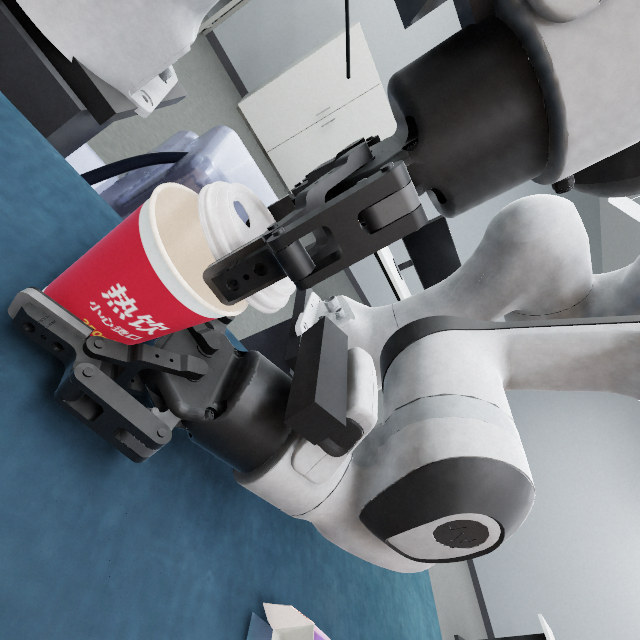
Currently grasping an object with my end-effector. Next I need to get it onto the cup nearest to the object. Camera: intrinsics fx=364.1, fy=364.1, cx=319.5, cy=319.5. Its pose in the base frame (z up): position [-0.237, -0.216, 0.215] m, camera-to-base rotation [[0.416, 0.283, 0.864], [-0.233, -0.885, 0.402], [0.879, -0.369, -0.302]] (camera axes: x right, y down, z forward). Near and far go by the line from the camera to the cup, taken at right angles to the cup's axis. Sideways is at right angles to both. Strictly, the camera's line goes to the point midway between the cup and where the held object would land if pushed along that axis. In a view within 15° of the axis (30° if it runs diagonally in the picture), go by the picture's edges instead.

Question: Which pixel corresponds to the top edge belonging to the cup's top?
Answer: (168,181)

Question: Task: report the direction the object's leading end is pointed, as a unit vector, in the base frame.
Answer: [-0.01, -0.01, -1.00]

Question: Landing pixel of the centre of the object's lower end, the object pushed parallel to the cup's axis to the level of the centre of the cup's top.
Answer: (231,257)

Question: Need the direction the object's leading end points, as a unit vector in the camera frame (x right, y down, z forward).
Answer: [-0.88, 0.37, 0.29]

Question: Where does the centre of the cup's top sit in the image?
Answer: (209,249)

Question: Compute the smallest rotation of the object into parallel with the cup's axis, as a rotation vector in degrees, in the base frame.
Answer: [0, -1, 0]

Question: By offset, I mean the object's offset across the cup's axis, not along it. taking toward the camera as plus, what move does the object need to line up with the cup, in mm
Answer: +18.6 mm

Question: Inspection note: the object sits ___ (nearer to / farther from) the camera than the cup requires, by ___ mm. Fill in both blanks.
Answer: Farther from, 18.6 mm

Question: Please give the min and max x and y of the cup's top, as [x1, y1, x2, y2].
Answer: [151, 182, 251, 314]

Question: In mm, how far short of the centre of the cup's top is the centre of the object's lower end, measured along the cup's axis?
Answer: 11.1 mm

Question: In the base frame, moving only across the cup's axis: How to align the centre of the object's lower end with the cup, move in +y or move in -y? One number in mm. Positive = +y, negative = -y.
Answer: -5.0
